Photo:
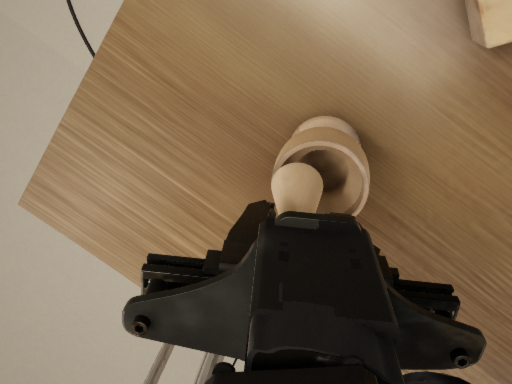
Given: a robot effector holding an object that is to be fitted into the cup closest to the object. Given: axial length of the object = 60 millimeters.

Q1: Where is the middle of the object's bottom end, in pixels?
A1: (297, 185)

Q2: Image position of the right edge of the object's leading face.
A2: (322, 189)

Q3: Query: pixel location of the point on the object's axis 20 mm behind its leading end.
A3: (296, 206)

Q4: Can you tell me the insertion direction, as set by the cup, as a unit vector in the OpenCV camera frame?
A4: [0.17, -0.39, 0.90]

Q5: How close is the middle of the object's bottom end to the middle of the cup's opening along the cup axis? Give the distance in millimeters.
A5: 4 mm

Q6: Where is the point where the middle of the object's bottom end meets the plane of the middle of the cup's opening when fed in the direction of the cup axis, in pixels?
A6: (297, 183)

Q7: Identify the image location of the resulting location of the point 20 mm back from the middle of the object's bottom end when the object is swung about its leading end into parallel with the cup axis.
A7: (293, 203)

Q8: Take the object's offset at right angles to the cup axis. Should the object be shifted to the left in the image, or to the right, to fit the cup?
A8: It should be shifted to the right.

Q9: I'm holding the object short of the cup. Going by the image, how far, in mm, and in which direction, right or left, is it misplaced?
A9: 11 mm, left

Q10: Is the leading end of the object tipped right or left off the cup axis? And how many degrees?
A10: Left, 5°

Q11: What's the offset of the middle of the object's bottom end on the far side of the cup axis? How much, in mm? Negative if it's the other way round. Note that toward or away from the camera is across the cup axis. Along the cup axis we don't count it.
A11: 0
